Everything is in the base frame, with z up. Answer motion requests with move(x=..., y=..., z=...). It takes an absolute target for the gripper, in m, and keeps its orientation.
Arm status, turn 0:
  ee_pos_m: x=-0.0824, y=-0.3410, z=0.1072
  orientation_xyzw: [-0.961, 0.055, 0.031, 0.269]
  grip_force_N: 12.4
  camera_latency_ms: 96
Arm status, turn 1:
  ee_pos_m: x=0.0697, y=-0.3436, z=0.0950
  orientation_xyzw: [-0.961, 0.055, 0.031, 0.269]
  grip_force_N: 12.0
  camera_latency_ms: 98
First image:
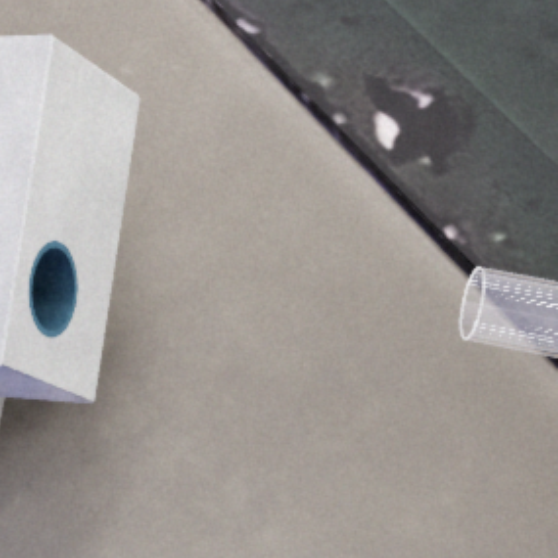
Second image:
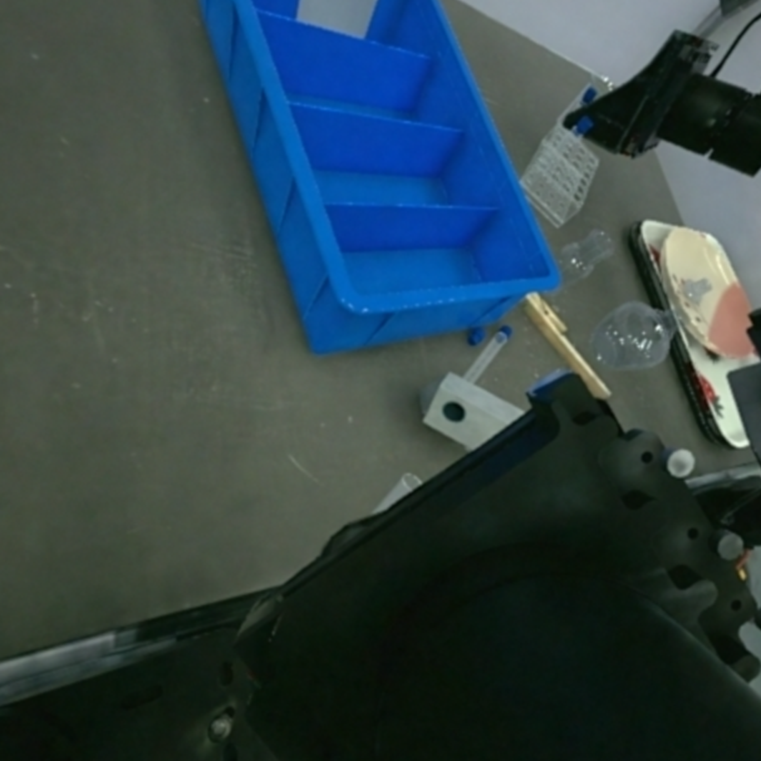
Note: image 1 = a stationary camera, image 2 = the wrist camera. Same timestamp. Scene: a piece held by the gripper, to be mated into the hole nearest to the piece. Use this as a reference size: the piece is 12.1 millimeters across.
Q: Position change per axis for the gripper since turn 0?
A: x=0.1521, y=-0.0026, z=-0.0122
